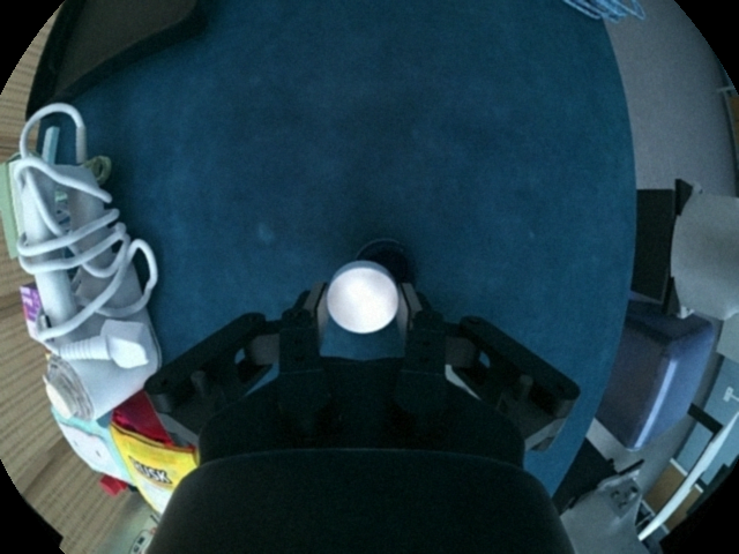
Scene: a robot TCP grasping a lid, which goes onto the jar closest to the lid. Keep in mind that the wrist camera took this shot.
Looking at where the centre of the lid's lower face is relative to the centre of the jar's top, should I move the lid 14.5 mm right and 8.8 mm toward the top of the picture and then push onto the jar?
No. Swing the lid's tail end 7 deg toward the top of the picture, pivoting on its leading end. Then make that move, and push it straight on.
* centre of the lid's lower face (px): [363, 293]
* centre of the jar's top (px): [387, 277]
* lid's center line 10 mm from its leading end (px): [362, 300]
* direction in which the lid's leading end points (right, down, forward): [-0.01, -0.33, 0.94]
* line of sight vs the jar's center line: 13 deg

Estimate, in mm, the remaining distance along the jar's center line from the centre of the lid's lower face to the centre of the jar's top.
Unclear when looking along the axis: about 0 to 7 mm. A look from the side would settle it.
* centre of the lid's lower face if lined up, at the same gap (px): [388, 278]
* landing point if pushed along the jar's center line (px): [363, 291]
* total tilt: 7 deg
